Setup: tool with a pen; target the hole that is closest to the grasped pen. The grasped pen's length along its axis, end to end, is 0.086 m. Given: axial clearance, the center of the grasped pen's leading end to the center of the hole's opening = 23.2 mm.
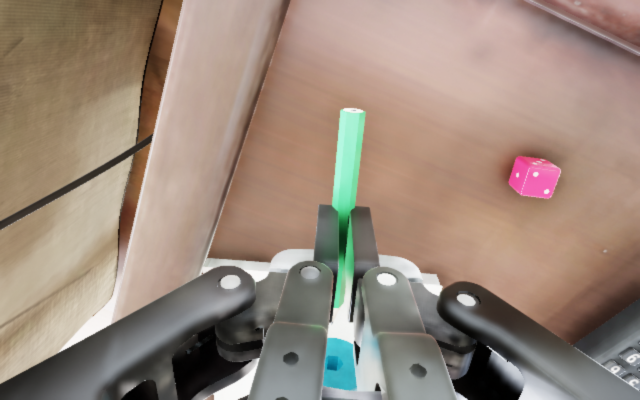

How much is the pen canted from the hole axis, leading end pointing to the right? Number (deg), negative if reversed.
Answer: 0

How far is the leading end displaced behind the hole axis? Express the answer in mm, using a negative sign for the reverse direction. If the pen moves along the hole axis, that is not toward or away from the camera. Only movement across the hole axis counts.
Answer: -2.7

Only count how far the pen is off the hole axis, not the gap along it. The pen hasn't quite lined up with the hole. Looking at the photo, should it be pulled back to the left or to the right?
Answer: It should be pulled back to the right.

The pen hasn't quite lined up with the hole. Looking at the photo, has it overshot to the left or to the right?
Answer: It has overshot to the left.
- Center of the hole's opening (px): (333, 362)
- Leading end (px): (331, 325)
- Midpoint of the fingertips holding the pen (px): (342, 229)
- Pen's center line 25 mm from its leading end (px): (336, 272)
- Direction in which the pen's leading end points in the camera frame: [-0.07, 0.91, 0.40]
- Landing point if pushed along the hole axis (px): (326, 367)
